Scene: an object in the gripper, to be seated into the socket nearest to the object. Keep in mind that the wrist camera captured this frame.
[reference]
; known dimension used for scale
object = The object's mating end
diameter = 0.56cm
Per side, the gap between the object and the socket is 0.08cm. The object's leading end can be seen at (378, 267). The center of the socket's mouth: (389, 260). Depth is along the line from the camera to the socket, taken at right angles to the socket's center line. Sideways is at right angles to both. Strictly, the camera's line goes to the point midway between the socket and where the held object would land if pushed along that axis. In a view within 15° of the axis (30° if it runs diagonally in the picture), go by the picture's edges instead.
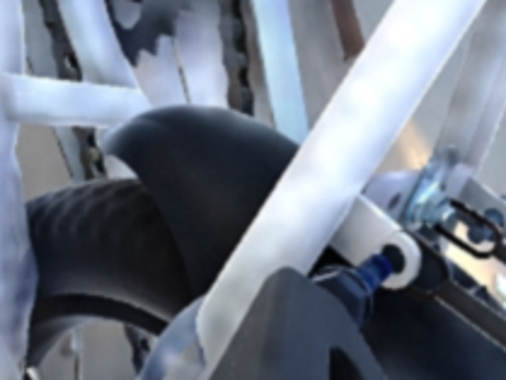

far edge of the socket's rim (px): (376, 266)
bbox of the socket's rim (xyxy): [374, 243, 405, 277]
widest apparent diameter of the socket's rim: 34 px
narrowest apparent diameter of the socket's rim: 30 px
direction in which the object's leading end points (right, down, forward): [0.40, -0.30, 0.87]
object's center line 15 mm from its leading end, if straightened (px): (339, 284)
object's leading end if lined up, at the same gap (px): (376, 266)
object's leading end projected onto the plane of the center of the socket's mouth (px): (391, 261)
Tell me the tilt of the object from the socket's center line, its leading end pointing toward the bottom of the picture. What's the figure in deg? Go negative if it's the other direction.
-7.9
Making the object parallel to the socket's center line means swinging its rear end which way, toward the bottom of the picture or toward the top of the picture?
up
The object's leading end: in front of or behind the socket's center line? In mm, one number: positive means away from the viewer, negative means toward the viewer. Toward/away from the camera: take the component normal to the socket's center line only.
0
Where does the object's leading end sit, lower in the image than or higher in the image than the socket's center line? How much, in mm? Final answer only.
0 mm
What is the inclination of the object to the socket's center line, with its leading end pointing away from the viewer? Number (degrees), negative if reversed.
+2.2
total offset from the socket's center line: 1 mm
